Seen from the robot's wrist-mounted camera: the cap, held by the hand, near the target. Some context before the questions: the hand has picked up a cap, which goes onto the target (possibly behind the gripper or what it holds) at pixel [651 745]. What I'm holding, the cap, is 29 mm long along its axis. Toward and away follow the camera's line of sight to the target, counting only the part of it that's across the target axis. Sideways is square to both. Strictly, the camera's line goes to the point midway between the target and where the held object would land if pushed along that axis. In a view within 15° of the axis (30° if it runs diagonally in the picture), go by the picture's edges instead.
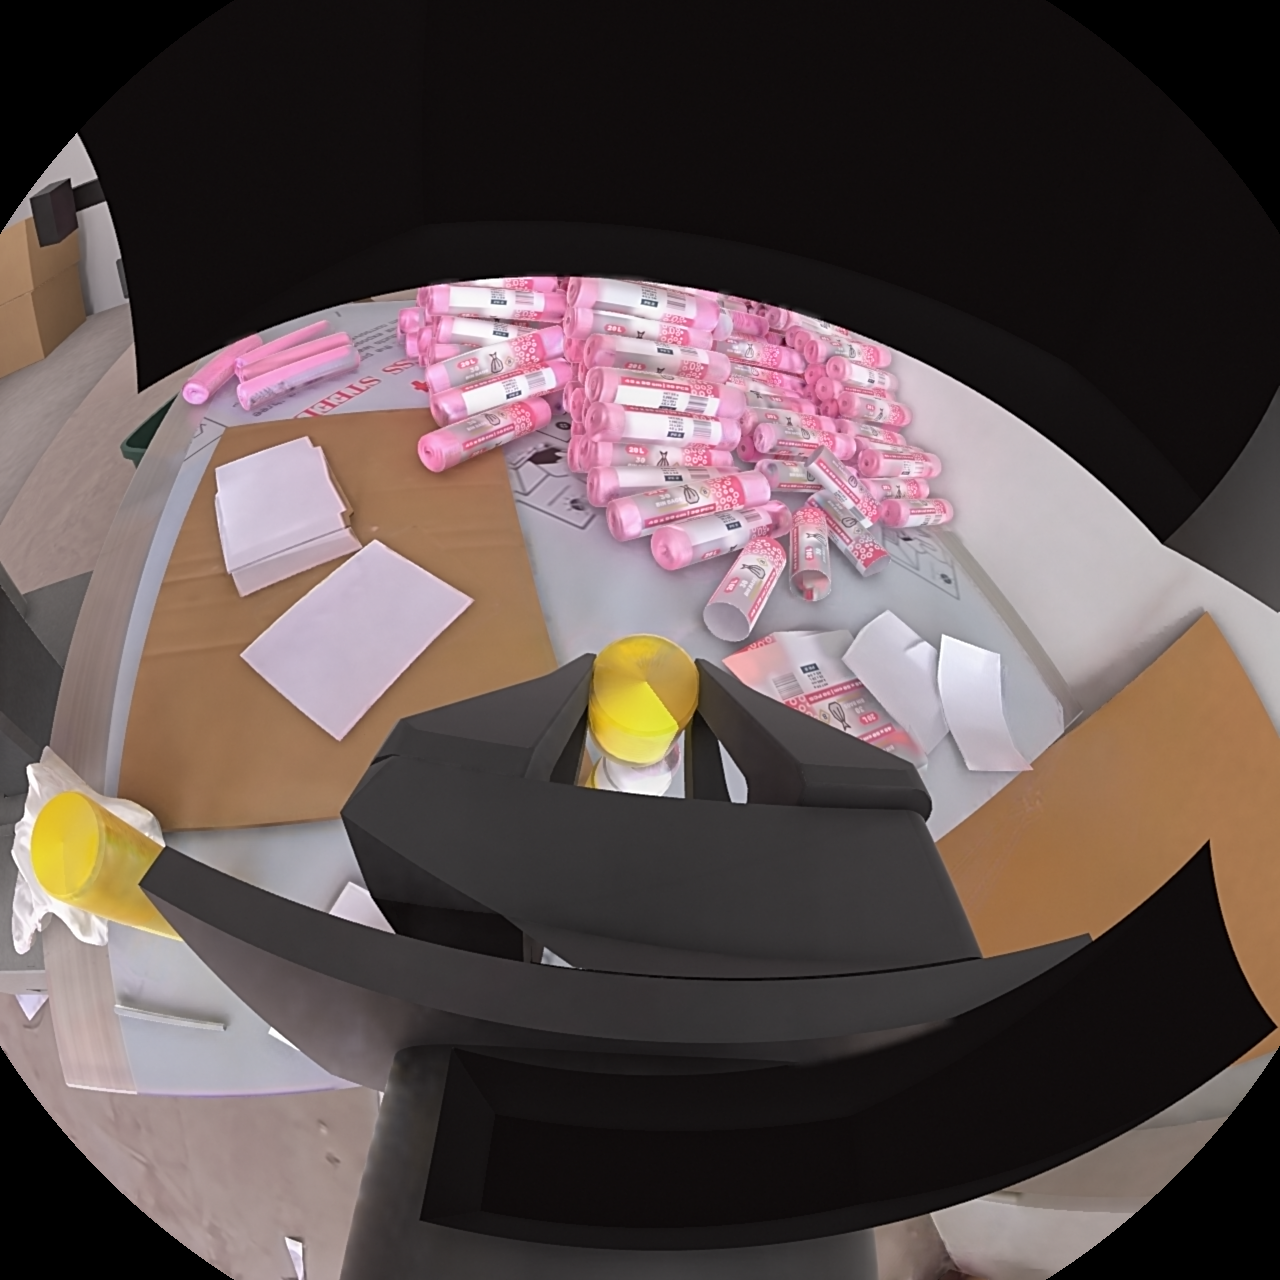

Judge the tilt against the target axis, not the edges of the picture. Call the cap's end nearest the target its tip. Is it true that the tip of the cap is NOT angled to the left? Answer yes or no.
yes
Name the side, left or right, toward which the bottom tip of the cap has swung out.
right
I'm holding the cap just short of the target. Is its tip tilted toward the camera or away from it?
Away from the camera.
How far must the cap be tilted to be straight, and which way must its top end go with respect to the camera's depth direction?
13 degrees, top end away from the camera
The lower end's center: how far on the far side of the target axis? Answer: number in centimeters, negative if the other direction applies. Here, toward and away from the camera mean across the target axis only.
0.05
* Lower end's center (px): (634, 722)
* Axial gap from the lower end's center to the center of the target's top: 0.53 cm
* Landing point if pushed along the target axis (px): (629, 731)
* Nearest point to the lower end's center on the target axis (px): (656, 736)
